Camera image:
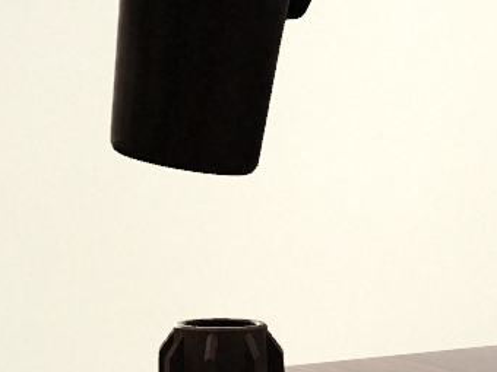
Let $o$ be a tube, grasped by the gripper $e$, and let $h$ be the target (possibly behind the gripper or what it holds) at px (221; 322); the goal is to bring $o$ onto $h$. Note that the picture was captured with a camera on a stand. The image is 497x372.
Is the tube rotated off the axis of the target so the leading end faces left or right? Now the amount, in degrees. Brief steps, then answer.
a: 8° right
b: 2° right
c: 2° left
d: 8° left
Leading end at [184, 161]
20 mm back along its center line: [200, 30]
If it were straight, that would be at [182, 29]
The difference has a component of 19.0 px right
At about 6.78 px/mm, that's 19.0 / 6.78 = 2.8 mm
Its top leans asin(2.8 / 20) = 8° that way, so its leading end points left
Answer: d

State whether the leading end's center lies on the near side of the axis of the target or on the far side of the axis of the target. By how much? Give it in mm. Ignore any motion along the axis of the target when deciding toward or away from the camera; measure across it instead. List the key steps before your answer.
Leading end at [184, 161], target at [221, 322]
Gap along the axis ≈ 24.9 mm
Pushed straight on, it lands at [186, 318]
Its miss has a component of 4.3 px to the far side
Scale that way ≈ 0.74 px/mm
Offset = 4.3 / 0.74 = 5.8 mm
Answer: Far side, 5.8 mm

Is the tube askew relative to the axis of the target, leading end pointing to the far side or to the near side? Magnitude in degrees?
Far side, 10°

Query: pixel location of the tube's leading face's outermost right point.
[256, 173]

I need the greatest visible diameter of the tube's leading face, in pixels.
150 px

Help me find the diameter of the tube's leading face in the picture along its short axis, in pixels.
19 px

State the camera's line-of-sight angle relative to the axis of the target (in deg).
83°
